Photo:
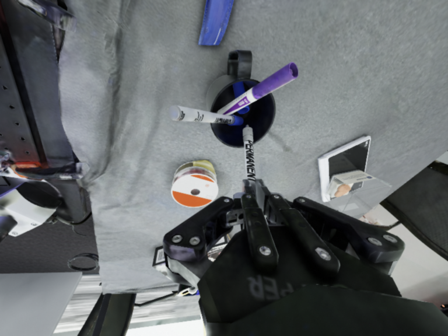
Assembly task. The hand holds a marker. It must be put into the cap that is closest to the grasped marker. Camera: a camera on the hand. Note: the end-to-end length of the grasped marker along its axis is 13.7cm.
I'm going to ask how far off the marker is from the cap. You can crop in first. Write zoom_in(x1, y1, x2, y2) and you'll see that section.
zoom_in(190, 60, 290, 160)
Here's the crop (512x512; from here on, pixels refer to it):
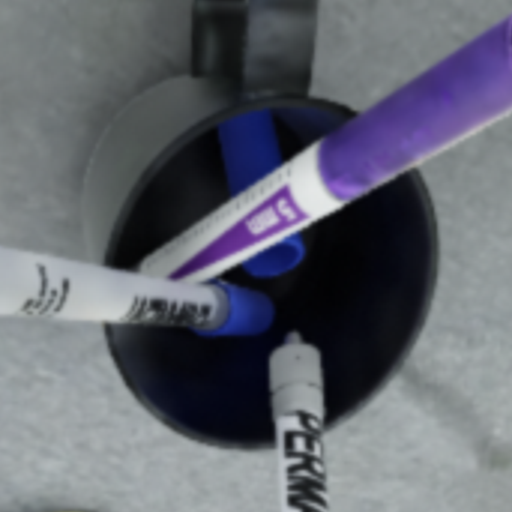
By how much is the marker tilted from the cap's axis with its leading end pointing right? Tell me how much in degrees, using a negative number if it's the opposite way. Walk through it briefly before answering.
Leading end at (292, 333)
30 mm back along its center line: (299, 433)
If it were straight, that would be at (315, 439)
The difference has a component of 14.5 px left
At about 4.07 px/mm, that's 14.5 / 4.07 = 3.6 mm
Its rear end leans asin(3.6 / 30) = 7° that way, so its leading end points right
=> 7
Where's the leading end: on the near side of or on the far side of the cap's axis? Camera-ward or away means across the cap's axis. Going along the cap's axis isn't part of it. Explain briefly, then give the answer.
Leading end at (292, 333), cap at (273, 259)
Gap along the axis ≈ 25.1 mm
Pushed straight in, it lands at (274, 249)
Its miss has a component of 9.8 px to the near side
Scale that way ≈ 2.04 px/mm
Offset = 9.8 / 2.04 = 4.8 mm
=> near side
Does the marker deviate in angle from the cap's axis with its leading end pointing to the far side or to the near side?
far side
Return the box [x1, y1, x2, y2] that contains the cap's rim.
[248, 243, 299, 274]
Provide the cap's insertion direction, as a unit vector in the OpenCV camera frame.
[-0.16, -0.96, 0.21]
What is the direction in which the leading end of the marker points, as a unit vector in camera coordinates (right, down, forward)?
[0.00, -0.93, 0.36]
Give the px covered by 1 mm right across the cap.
3.7
